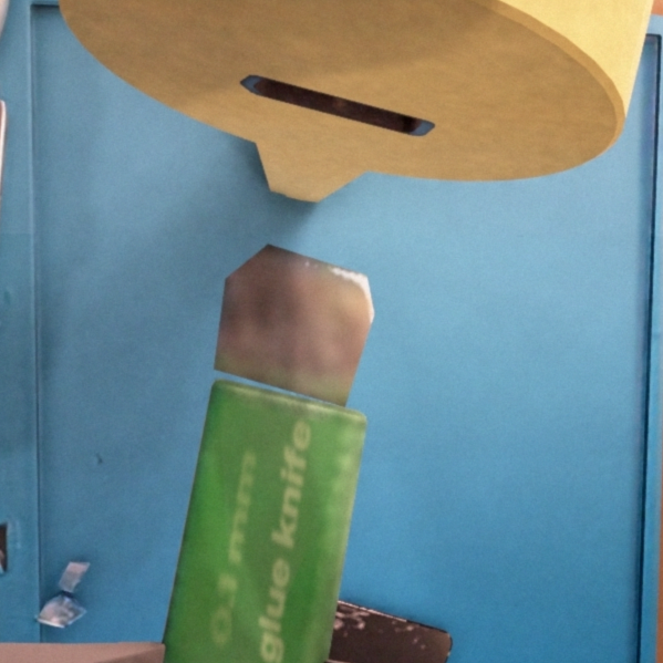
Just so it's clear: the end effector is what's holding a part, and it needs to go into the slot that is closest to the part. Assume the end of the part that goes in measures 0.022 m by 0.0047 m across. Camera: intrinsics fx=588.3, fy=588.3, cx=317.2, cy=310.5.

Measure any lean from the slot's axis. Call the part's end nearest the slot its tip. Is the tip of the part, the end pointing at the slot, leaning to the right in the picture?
No
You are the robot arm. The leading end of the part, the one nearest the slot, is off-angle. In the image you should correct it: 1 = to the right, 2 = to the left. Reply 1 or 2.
1
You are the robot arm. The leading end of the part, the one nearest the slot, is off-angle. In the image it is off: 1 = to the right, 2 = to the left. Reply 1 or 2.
2
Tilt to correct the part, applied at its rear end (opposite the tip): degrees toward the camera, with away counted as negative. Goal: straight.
-2°
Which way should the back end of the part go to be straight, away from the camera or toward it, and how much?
Away from the camera, 2 degrees.
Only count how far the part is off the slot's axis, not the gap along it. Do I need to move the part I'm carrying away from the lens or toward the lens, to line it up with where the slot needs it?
I need to move it away from the lens.
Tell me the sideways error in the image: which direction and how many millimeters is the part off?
Right, 1.4 mm
